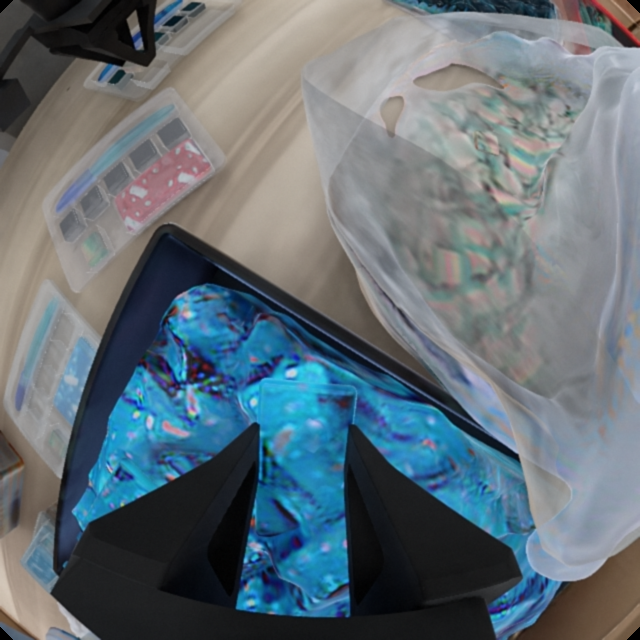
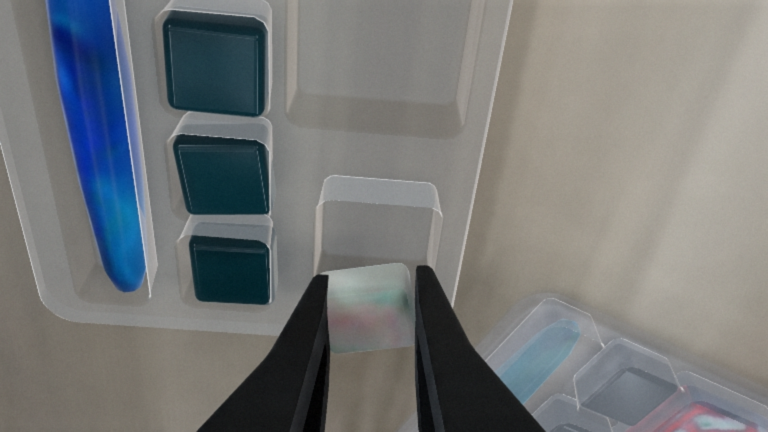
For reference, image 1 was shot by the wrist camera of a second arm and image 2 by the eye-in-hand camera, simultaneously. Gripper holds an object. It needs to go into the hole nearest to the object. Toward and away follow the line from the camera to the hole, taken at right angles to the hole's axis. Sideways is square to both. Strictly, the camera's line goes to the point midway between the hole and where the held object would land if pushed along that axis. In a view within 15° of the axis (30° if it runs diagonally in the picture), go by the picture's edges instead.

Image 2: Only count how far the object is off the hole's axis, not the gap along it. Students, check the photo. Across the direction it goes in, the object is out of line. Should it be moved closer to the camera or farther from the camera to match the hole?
Closer
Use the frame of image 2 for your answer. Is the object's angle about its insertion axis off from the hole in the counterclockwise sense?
Yes.
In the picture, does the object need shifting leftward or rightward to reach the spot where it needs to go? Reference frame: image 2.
It needs shifting rightward.
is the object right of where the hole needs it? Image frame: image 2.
no
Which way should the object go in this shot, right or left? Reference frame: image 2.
It should go right.
